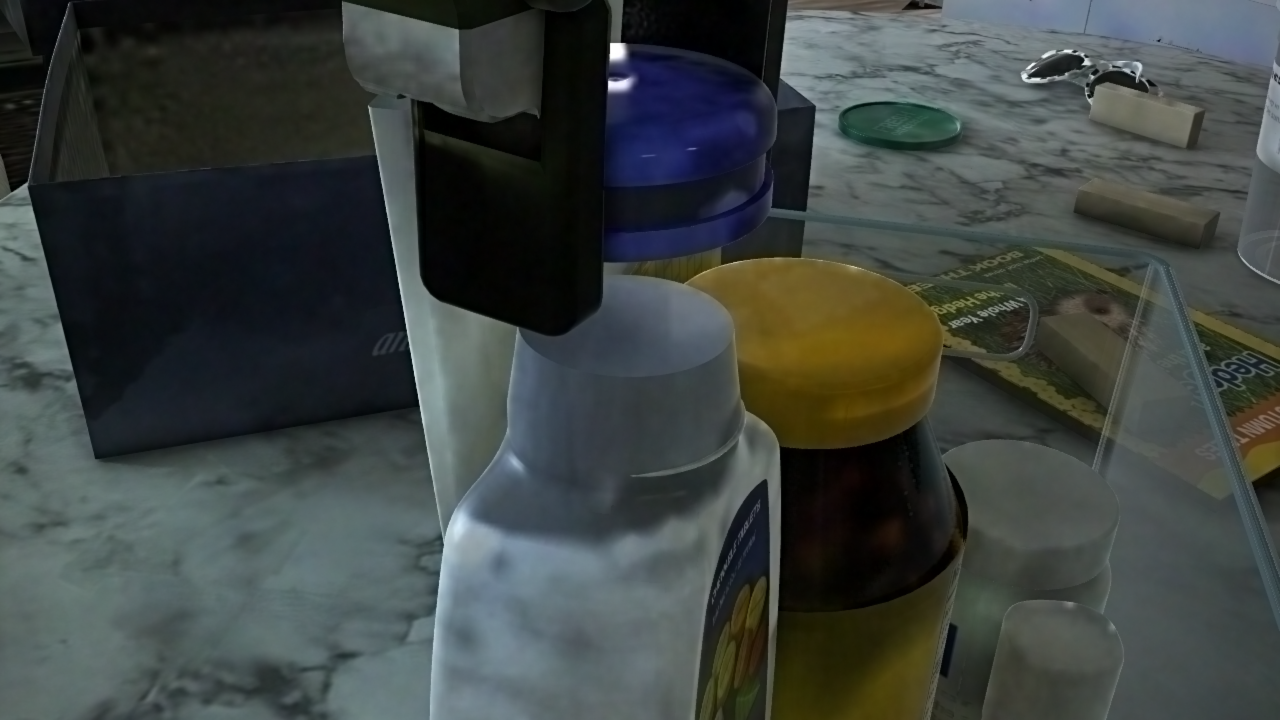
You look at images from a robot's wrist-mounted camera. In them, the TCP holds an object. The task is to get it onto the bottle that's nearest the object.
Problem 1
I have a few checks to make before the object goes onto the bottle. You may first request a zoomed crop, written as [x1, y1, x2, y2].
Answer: [320, 0, 940, 620]
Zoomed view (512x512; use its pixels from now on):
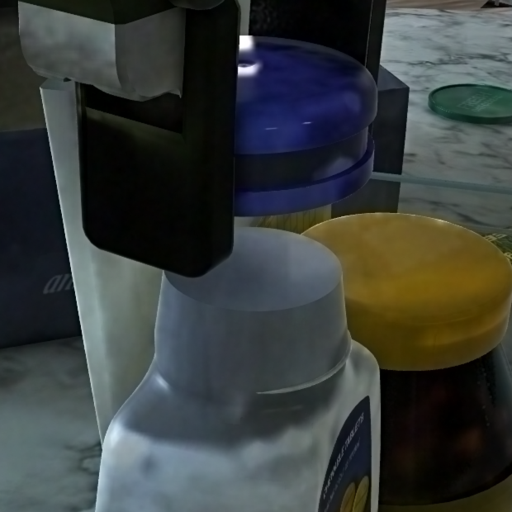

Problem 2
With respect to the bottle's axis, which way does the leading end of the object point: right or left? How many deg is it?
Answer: 1 degree right

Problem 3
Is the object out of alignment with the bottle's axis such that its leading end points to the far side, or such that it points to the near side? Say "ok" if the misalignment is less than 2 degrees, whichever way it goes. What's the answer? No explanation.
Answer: ok

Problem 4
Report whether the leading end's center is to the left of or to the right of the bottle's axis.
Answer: left

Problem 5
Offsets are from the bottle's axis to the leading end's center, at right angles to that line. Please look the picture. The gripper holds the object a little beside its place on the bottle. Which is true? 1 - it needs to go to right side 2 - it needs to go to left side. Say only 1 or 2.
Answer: 1

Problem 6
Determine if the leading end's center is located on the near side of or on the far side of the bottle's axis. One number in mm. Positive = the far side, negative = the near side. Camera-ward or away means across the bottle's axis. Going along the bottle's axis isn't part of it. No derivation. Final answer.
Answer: -5.2

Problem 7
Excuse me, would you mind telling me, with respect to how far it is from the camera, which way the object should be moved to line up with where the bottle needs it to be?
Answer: Farther from the camera

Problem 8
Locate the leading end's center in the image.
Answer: [243, 163]

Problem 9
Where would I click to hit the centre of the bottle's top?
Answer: [252, 264]

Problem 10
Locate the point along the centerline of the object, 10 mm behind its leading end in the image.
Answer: [243, 100]

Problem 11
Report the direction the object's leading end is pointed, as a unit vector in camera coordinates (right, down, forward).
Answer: [-0.01, 0.87, 0.49]

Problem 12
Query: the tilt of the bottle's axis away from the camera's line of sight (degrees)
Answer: 61

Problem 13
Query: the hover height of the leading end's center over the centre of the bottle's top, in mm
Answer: 20.7

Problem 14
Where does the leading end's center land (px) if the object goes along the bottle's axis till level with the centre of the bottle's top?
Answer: [241, 279]

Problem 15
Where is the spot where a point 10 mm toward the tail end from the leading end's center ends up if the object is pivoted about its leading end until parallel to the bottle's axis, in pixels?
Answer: [243, 101]
